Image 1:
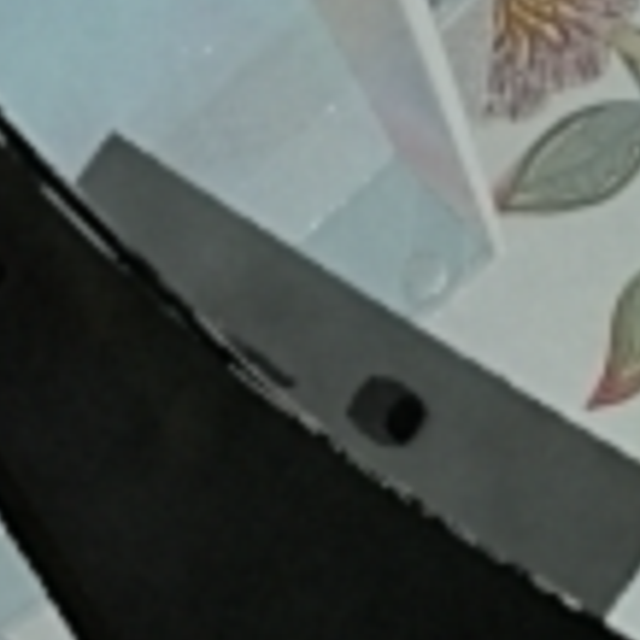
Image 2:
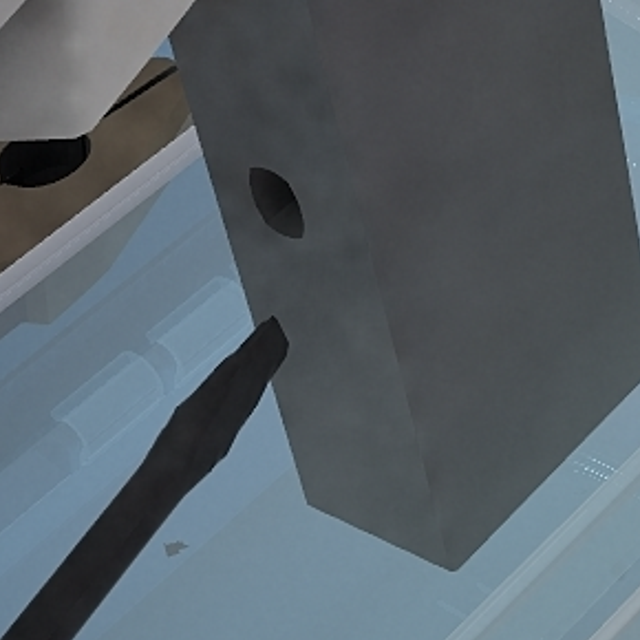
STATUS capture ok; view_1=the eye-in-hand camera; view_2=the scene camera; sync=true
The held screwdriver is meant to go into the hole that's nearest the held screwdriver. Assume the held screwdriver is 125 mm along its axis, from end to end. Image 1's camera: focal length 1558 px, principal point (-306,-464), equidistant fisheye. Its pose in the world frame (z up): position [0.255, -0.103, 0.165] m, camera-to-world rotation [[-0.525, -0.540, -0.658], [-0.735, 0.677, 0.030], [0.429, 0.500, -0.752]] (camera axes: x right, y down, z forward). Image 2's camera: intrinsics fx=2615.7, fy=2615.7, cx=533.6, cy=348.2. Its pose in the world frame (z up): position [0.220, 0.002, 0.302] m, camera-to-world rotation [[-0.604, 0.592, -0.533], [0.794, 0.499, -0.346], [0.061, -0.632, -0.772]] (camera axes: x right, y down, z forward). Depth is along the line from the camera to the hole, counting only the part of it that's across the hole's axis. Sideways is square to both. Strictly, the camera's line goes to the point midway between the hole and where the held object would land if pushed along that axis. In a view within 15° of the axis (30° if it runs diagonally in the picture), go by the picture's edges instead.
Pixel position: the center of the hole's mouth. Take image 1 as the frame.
(386,412)
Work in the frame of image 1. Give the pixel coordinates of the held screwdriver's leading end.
(280,372)
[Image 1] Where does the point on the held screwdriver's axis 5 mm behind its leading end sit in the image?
(258,365)
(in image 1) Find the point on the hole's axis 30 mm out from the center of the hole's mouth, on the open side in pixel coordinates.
(326,390)
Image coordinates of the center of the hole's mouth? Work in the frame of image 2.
(276,203)
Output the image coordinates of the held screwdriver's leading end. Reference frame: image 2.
(280,331)
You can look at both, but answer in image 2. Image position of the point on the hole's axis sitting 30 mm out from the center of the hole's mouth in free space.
(10,431)
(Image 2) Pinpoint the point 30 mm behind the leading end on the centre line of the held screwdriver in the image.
(55,616)
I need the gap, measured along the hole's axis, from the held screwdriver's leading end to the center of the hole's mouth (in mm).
4.7 mm
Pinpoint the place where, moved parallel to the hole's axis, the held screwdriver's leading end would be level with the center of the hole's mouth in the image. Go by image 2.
(318,297)
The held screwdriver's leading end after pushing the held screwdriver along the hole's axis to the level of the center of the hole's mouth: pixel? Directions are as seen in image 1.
(291,377)
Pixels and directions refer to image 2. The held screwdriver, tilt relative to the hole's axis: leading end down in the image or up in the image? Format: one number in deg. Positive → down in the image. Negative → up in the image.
-9
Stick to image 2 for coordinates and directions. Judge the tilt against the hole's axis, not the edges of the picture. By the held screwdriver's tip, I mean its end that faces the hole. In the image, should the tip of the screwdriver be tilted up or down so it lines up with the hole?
down
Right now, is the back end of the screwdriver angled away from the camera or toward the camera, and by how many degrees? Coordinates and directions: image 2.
Away from the camera, 5 degrees
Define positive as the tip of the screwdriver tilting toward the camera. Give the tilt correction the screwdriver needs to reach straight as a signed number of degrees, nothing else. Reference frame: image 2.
-5
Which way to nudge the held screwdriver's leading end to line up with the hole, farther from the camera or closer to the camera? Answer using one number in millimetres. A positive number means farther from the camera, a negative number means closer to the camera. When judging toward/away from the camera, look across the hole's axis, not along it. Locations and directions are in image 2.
-5.0
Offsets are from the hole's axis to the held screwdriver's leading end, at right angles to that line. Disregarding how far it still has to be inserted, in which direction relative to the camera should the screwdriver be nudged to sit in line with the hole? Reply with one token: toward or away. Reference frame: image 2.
toward
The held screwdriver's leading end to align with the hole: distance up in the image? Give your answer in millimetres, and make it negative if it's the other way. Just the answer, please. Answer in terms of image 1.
-4.9
